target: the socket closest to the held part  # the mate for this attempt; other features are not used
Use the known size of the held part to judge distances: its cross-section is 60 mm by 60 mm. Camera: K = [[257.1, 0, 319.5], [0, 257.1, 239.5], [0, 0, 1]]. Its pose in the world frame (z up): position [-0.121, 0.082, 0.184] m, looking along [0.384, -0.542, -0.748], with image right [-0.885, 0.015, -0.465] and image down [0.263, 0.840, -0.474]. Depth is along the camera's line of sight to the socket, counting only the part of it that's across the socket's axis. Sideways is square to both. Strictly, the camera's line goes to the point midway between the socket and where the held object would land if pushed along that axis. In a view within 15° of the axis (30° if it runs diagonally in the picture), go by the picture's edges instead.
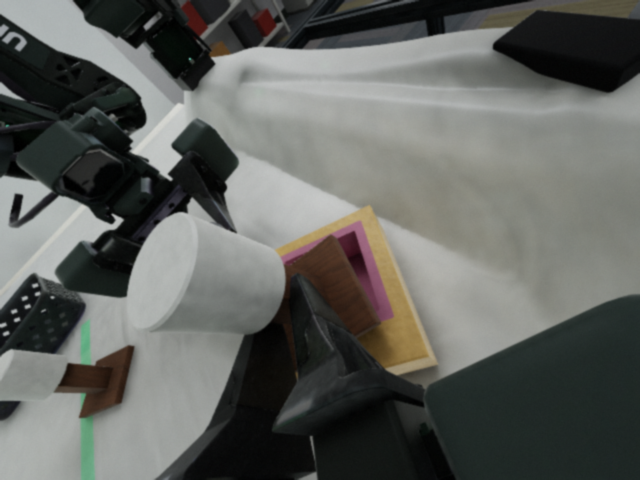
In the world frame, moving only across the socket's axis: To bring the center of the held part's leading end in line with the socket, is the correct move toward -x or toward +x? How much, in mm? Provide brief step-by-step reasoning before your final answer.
Move toward the bottom of the picture ≈ -13.0 mm, along [0.66, 0.75, 0.00]
Move further from the camera ≈ 13.9 mm, along [0.75, -0.66, 0.00]
x: -13.0 × 0.66 + 13.9 × 0.75 = 1.8 mm
Answer: +x, 1.8 mm
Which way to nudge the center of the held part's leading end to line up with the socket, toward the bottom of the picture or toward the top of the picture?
up
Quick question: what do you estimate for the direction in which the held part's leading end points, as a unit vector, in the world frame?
[-0.11, -0.16, -0.98]
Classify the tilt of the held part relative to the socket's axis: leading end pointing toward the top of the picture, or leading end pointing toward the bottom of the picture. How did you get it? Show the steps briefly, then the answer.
Leading end at (318,301)
50 mm back along its center line: (259,289)
If it were straight, that would be at (269,270)
The difference has a component of 20.5 px toward the bottom of the picture
At about 2.18 px/mm, that's 20.5 / 2.18 = 9.4 mm
Its back end leans asin(9.4 / 50) = 11° that way, so its leading end points toward the top of the picture
Answer: up
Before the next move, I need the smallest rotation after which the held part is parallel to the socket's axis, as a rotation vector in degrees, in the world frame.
[9, -6, 0]
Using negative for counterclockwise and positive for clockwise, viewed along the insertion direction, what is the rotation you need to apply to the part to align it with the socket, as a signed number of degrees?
+9°
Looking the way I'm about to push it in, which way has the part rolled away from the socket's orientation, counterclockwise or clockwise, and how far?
Counterclockwise, 9°.
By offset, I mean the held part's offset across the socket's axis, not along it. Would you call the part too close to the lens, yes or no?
Yes
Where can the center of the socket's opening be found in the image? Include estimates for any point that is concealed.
(325,282)
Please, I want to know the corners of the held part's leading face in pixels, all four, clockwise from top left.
(272,286), (336,237), (382,323), (298,372)
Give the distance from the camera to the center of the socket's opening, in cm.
18.4 cm
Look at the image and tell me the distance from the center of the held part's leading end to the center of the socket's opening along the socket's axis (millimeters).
14.3 mm
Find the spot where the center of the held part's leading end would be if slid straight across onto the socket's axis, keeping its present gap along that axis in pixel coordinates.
(315,274)
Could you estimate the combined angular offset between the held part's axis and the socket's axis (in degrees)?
11 degrees
